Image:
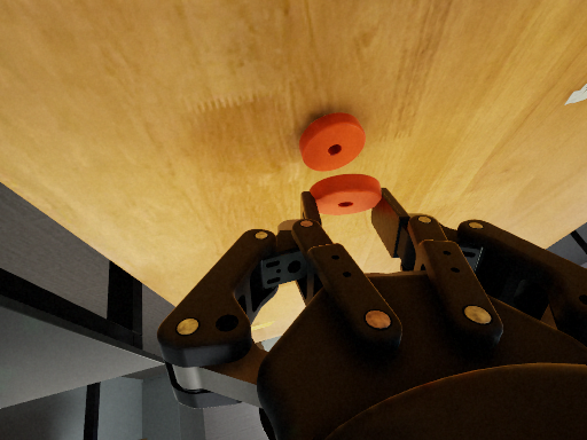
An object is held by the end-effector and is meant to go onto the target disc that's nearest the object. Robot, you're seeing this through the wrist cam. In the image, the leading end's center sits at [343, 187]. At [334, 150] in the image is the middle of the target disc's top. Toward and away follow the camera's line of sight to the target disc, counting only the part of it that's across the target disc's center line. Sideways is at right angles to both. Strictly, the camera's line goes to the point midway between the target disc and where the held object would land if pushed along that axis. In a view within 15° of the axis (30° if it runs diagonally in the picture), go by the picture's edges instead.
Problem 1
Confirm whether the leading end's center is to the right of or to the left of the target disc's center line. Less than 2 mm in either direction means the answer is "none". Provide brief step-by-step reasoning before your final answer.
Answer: Leading end at [343, 187], target disc at [334, 150]
Gap along the axis ≈ 23.9 mm
Pushed straight on, it lands at [329, 155]
Its miss has a component of 6.6 px to the left
Scale that way ≈ 1.79 px/mm
Offset = 6.6 / 1.79 = 3.7 mm
Answer: left

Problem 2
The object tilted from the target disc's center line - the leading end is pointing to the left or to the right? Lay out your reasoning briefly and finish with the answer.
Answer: Leading end at [343, 187]
10 mm back along its center line: [345, 205]
If it were straight, that would be at [350, 202]
The difference has a component of 5.3 px to the left
At about 1.94 px/mm, that's 5.3 / 1.94 = 2.7 mm
Its back end leans asin(2.7 / 10) = 16° that way, so its leading end points to the right
Answer: right

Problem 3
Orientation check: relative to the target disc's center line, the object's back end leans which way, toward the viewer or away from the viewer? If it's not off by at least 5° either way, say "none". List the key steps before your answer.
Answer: If it were straight, the object would be seen about 58° from end-on
It's seen about 68° from end-on
Its back end leans 68 - 58 = 10° away from the viewer, so its leading end points toward the viewer
Answer: away
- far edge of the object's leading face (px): [350, 199]
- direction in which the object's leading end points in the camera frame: [-0.05, -0.96, 0.29]
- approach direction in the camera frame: [-0.25, -0.83, 0.50]
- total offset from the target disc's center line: 4.5 mm
